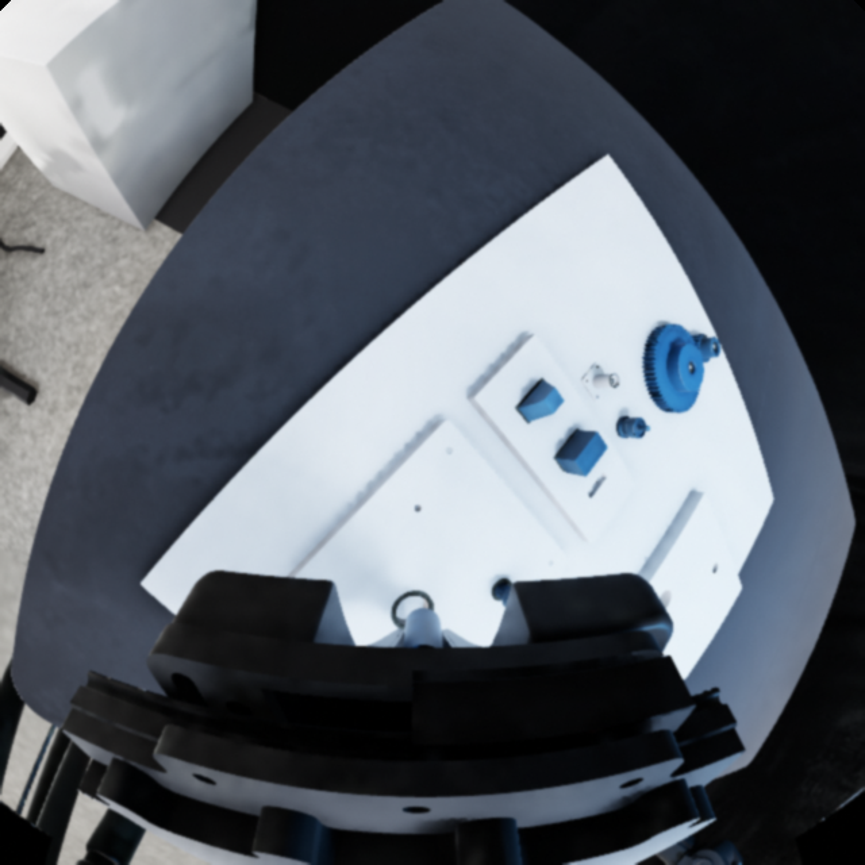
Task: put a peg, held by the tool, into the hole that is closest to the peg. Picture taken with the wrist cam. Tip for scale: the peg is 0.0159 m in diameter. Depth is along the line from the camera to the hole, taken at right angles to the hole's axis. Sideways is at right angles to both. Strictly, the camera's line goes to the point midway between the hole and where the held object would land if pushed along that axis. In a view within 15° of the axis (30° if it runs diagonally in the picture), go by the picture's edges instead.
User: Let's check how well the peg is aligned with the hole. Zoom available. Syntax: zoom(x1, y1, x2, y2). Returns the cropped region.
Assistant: zoom(380, 550, 520, 690)
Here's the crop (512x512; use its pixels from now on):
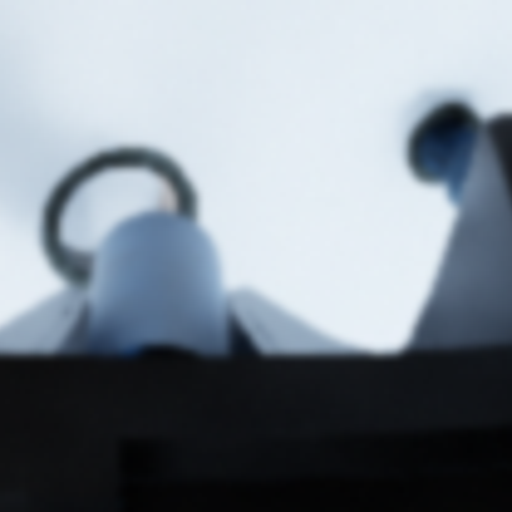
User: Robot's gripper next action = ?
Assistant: Tilt the peg's back end 10 deg to the right and 21 deg away from the viewer, pivoting on its leading end. Then push it straight in.
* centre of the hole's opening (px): (120, 223)
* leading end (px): (157, 268)
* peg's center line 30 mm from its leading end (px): (157, 351)
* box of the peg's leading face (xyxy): [94, 209, 221, 326]
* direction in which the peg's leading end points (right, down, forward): [-0.02, 0.15, 0.99]
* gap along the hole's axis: 14.1 mm
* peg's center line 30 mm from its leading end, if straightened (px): (252, 390)
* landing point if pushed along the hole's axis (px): (121, 221)
